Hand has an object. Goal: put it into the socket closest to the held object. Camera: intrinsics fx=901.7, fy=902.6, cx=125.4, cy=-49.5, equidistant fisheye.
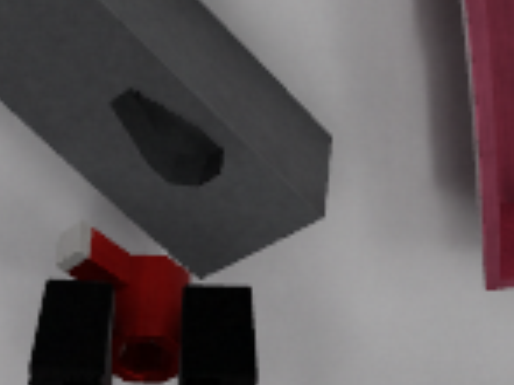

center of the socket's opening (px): (165, 139)
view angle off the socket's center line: 40.6 degrees
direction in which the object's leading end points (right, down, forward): [0.06, -0.47, 0.88]
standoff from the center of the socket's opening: 33.2 mm
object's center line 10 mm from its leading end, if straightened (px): (107, 317)
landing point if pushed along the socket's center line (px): (171, 125)

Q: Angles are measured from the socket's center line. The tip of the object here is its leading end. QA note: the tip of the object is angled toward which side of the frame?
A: Left
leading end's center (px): (125, 265)

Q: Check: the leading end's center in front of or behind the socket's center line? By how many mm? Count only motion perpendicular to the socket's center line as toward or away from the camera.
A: in front, 3.3 mm

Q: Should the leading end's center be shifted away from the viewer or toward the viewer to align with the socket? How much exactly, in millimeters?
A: away, 3.3 mm
